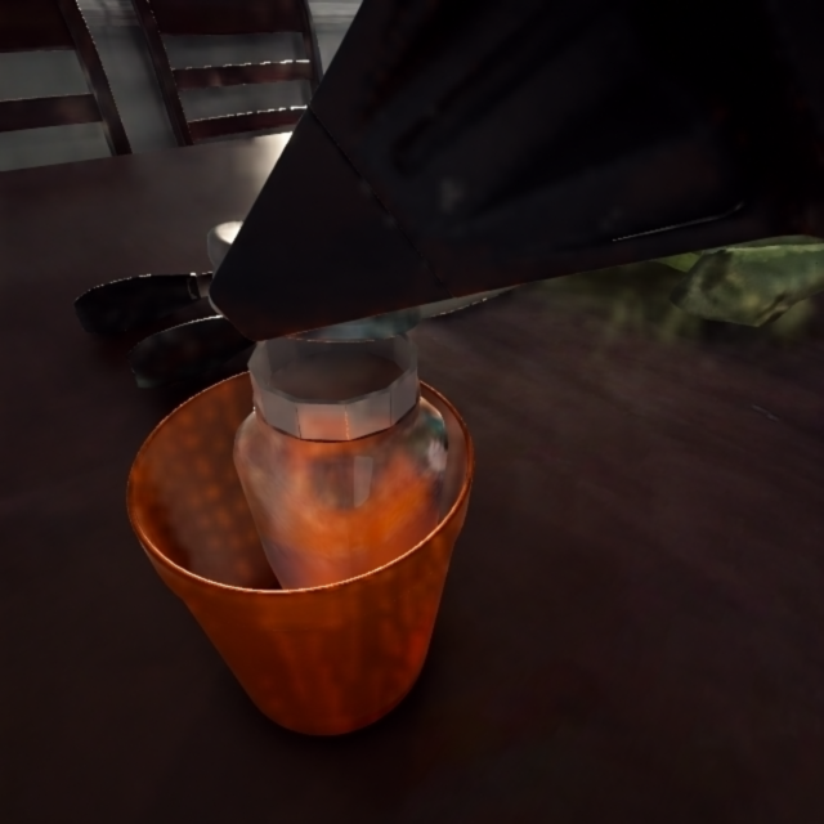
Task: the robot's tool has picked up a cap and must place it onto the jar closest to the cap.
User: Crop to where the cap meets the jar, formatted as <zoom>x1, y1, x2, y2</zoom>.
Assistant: <zoom>150, 150, 500, 500</zoom>
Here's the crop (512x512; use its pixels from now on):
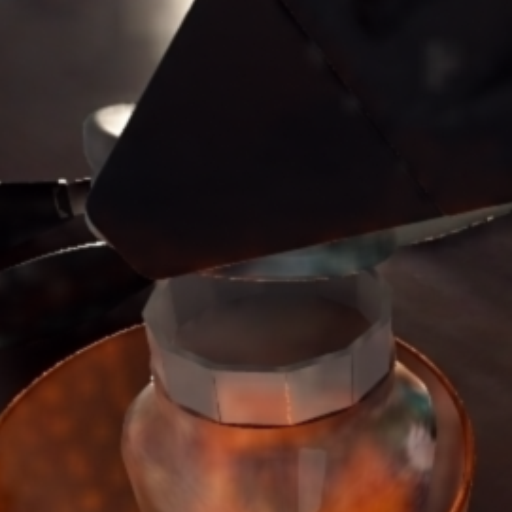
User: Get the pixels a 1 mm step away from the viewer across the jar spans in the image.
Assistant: 3.6
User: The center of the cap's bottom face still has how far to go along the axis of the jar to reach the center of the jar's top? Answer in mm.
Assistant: 10.4 mm
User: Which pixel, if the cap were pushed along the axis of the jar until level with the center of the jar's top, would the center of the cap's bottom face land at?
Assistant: [254, 290]
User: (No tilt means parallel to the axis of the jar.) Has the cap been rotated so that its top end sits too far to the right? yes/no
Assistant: yes
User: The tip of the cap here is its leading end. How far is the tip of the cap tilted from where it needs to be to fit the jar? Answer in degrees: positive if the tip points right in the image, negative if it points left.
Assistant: -9°
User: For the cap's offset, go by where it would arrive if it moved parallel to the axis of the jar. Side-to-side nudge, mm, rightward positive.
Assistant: 2.2 mm
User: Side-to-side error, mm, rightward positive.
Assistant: -2.2 mm
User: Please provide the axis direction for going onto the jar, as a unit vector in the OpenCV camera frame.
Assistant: [-0.01, 0.79, 0.62]
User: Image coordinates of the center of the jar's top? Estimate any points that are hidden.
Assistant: [271, 299]
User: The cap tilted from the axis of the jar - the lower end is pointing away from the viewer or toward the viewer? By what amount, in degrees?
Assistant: toward, 9°
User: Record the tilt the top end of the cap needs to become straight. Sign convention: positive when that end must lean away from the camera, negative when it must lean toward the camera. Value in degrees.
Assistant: -9°
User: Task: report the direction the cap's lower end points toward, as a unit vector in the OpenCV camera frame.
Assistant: [-0.13, 0.87, 0.47]
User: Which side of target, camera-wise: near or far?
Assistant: Far.
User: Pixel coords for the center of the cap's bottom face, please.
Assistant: [247, 225]
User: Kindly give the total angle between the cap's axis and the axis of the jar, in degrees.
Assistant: 12°
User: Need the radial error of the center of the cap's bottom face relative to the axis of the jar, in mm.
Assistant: 3.7 mm
